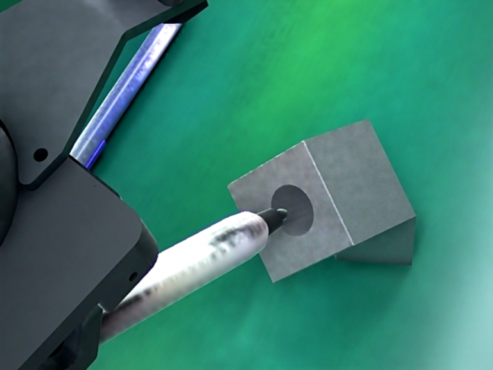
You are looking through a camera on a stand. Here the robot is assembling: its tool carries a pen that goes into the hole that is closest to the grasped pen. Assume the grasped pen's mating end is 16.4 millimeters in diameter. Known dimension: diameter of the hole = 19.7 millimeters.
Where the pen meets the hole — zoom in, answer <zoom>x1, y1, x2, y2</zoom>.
<zoom>110, 60, 330, 280</zoom>
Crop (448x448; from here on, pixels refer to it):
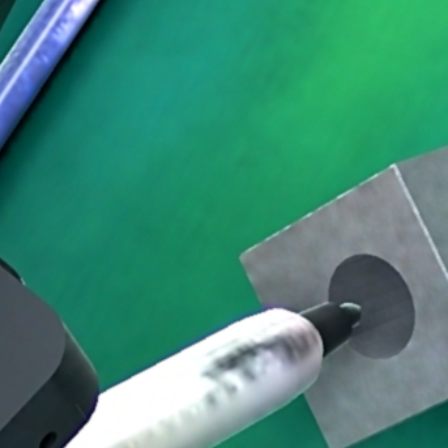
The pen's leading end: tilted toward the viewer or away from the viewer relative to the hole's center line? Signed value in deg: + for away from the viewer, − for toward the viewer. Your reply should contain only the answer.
-5
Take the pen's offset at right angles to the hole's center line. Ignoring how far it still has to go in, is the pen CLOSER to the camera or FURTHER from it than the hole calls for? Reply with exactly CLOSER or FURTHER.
CLOSER
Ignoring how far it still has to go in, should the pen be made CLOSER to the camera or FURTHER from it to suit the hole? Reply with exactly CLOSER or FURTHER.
FURTHER
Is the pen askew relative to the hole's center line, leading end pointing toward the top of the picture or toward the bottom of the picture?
Up
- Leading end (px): (358, 310)
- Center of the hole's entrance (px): (371, 306)
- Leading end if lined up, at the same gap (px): (348, 315)
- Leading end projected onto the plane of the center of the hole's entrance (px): (380, 301)
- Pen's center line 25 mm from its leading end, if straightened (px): (268, 346)
